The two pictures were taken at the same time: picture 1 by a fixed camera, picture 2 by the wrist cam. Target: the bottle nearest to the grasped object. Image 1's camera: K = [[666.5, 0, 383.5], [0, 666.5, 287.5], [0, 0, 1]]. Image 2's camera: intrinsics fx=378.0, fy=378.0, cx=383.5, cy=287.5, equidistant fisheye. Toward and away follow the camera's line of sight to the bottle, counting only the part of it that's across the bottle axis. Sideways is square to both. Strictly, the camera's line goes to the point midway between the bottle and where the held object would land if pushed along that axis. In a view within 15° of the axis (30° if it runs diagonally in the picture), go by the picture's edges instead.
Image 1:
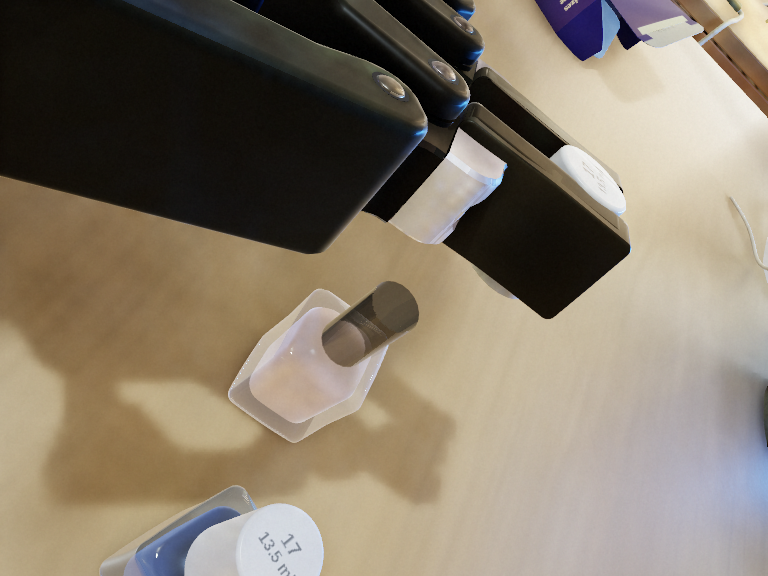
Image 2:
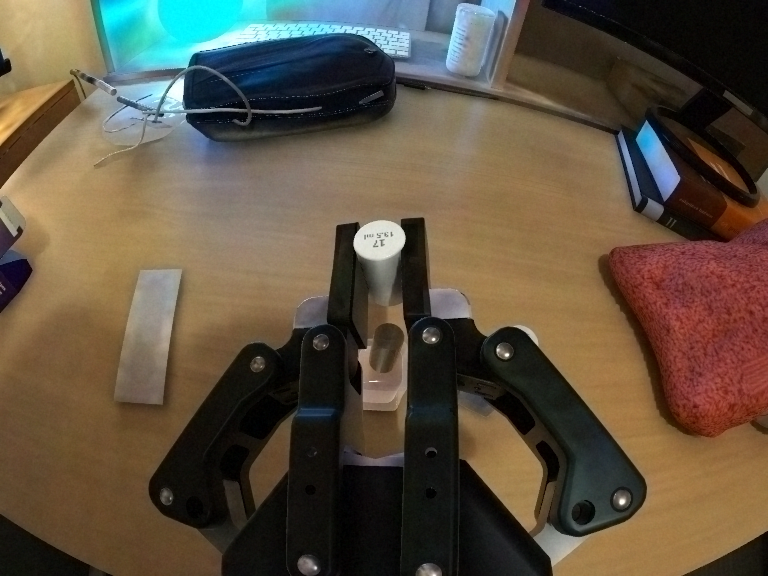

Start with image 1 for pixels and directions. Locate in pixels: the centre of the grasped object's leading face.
[495, 266]

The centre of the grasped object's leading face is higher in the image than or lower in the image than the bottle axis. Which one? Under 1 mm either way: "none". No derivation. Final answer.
Lower

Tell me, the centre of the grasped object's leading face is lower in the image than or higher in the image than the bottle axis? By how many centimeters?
Lower, 0.48 cm

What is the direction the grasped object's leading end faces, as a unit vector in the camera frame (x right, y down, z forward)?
[-0.58, 0.58, 0.57]

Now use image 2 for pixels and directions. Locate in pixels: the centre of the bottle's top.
[389, 336]

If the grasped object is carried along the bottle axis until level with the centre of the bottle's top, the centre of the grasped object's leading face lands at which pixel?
[382, 322]

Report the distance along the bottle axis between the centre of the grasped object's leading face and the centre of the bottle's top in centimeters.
2.67 cm

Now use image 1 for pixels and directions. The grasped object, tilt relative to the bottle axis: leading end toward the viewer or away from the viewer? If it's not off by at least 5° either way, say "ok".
Toward

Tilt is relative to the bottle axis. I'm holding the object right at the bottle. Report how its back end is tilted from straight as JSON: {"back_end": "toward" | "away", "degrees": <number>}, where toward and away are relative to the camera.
{"back_end": "away", "degrees": 13}

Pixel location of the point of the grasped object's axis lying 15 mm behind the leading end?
[547, 219]

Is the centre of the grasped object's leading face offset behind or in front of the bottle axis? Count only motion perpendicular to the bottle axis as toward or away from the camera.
Behind

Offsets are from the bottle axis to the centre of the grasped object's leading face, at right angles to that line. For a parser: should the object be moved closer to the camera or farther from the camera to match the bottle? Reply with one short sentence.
It should be moved closer to the camera.

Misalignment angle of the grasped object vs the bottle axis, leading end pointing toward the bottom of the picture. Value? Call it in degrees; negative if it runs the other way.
8

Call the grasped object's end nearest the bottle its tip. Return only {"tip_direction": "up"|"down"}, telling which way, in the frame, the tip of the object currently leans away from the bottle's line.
{"tip_direction": "down"}

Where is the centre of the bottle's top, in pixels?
[396, 306]

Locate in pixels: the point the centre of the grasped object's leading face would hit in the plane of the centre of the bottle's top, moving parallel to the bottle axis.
[421, 314]

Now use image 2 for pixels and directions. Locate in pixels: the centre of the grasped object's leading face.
[390, 286]

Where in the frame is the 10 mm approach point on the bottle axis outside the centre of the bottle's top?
[392, 324]

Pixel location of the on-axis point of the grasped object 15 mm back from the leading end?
[384, 262]

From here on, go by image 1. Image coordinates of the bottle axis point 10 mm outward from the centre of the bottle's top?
[420, 289]

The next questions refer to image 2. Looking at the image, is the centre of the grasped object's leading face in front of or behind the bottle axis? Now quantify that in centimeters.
Behind, 0.59 cm

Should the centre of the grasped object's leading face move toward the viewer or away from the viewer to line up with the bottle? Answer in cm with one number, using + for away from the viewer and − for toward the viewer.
-0.59

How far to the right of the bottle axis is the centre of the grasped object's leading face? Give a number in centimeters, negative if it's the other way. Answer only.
-0.42

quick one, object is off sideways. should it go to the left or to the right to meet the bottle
to the right

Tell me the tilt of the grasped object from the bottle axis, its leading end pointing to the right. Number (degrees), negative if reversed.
14
